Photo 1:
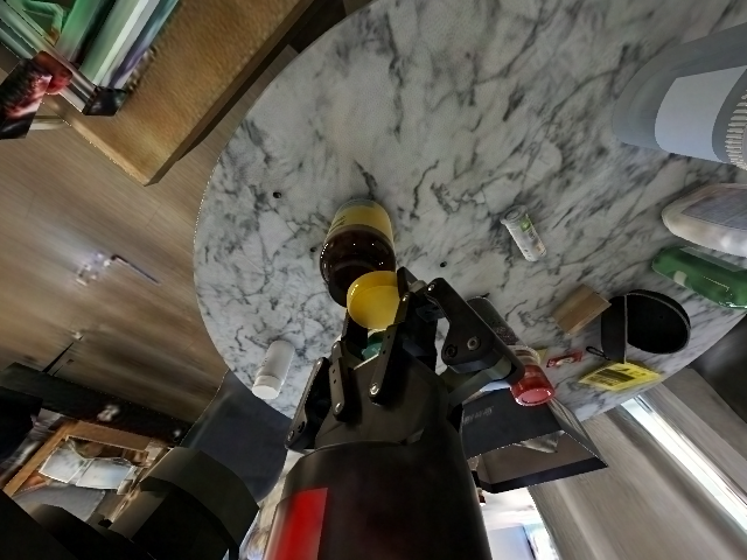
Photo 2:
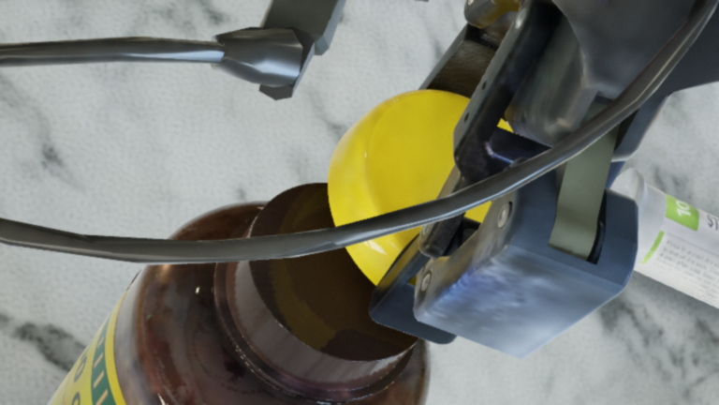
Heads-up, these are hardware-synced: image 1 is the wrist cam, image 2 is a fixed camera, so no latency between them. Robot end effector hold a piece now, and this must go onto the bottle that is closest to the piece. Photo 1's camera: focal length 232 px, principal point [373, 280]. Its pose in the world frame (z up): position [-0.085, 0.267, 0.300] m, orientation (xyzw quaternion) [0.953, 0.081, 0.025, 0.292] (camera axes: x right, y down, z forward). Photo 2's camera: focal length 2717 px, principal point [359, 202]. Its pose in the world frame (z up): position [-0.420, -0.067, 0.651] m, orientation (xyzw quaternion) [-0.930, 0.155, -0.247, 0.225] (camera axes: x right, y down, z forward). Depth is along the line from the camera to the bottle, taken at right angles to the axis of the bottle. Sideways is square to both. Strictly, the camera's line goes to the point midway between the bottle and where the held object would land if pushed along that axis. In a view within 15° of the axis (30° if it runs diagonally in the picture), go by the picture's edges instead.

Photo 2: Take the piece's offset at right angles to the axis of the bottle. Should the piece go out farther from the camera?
No
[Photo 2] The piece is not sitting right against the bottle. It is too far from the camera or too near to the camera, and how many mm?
Too far from the camera, by 21 mm.
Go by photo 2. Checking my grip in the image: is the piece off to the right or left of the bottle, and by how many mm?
Right, 7 mm
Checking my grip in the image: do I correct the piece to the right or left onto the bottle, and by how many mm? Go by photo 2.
Left, 7 mm
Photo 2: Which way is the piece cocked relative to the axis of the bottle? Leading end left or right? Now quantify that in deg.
left, 7 degrees
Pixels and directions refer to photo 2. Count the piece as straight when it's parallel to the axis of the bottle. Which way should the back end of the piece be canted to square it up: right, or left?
It should be canted left.
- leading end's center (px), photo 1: [380, 296]
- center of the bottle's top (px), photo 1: [355, 289]
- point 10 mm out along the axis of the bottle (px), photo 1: [354, 295]
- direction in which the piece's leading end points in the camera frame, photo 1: [-0.07, -0.64, 0.77]
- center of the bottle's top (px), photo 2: [343, 270]
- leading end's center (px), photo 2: [429, 213]
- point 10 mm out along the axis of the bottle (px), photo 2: [359, 250]
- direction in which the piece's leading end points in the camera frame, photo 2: [-0.49, 0.43, 0.76]
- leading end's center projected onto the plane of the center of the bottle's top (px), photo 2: [409, 238]
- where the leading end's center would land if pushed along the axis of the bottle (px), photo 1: [380, 288]
